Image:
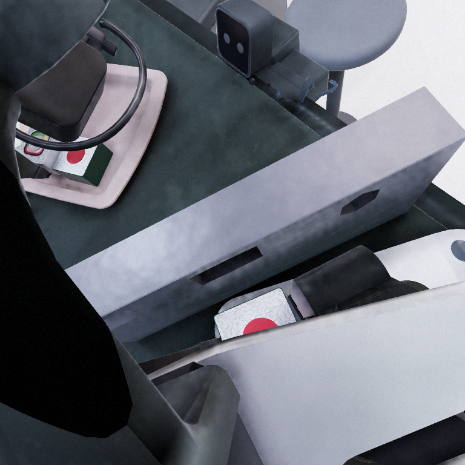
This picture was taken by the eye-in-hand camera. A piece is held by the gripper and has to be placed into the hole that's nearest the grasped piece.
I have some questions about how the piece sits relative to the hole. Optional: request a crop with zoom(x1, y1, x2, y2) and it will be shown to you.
zoom(130, 190, 310, 370)
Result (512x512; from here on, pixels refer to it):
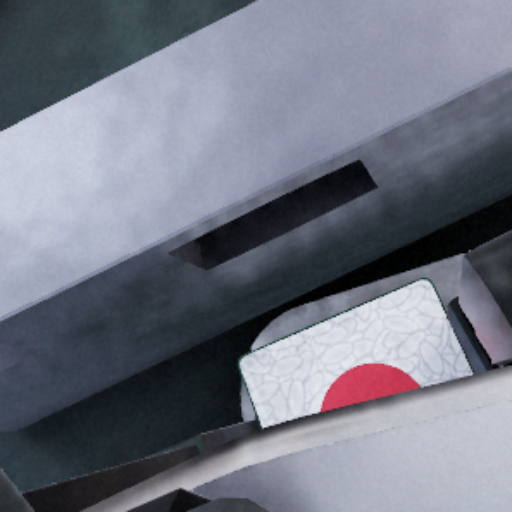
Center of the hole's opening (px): [278, 218]
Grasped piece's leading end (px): [336, 322]
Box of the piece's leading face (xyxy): [234, 273, 429, 366]
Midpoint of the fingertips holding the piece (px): [363, 385]
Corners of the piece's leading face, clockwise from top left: [234, 357], [429, 273], [426, 292], [254, 366]
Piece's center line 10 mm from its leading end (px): [358, 375]
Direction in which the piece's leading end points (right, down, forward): [-0.37, -0.86, 0.36]
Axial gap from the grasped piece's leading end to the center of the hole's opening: 21 mm
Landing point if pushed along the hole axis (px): [292, 222]
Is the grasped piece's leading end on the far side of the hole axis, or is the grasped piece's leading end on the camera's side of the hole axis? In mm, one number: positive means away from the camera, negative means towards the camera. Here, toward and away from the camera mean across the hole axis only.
6
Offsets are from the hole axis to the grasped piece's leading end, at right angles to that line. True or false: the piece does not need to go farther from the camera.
True
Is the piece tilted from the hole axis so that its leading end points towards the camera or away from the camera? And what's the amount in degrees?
1 deg towards
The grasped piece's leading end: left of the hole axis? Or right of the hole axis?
Right
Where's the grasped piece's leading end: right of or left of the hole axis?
Right
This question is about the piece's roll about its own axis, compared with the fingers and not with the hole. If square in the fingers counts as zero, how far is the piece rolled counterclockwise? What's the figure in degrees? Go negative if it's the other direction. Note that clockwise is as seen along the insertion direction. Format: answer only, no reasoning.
-9
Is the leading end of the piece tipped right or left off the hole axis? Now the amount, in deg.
1 deg right
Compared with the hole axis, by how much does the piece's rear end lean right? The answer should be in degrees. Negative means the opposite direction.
-1
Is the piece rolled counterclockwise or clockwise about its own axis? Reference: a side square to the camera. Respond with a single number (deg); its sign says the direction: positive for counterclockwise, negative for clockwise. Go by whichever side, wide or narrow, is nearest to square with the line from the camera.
1
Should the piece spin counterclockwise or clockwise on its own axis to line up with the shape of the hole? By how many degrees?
7 deg counterclockwise
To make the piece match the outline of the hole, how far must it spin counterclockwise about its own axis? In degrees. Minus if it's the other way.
7
